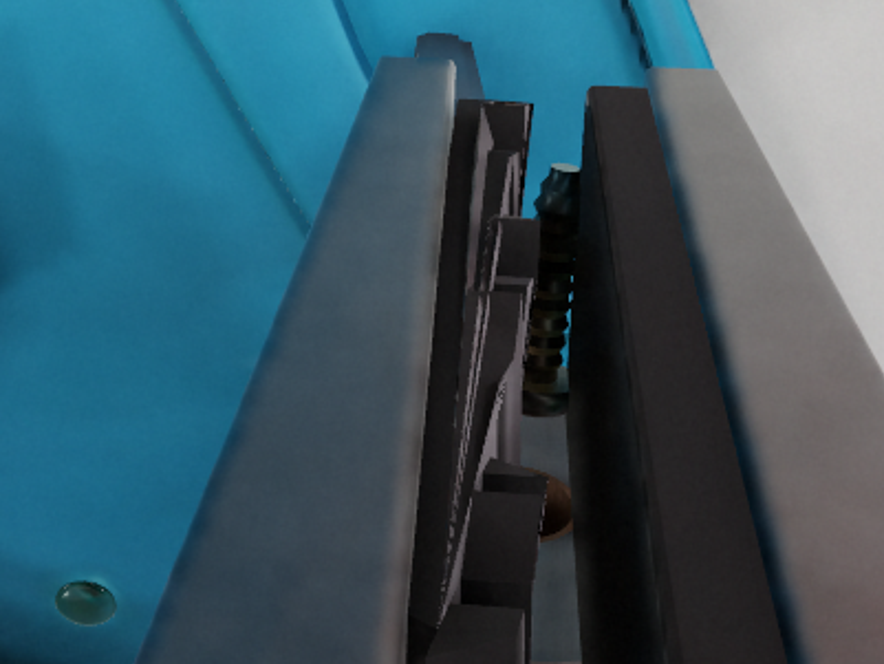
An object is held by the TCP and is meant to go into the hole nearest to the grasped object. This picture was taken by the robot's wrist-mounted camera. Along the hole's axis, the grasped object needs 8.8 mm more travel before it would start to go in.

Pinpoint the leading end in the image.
[530, 407]
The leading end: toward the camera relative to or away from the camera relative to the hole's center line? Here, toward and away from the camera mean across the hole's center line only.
Toward
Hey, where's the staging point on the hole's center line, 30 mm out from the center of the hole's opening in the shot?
[613, 28]
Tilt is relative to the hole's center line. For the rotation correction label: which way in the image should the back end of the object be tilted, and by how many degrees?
Right, 2°
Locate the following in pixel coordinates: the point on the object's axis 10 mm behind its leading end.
[559, 235]
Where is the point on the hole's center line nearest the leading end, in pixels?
[541, 382]
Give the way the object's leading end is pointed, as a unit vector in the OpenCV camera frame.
[-0.14, 0.91, 0.39]
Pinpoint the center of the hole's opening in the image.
[517, 502]
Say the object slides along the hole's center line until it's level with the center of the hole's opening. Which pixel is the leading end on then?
[506, 528]
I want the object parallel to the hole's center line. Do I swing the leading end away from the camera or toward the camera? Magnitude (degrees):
Away, 11°
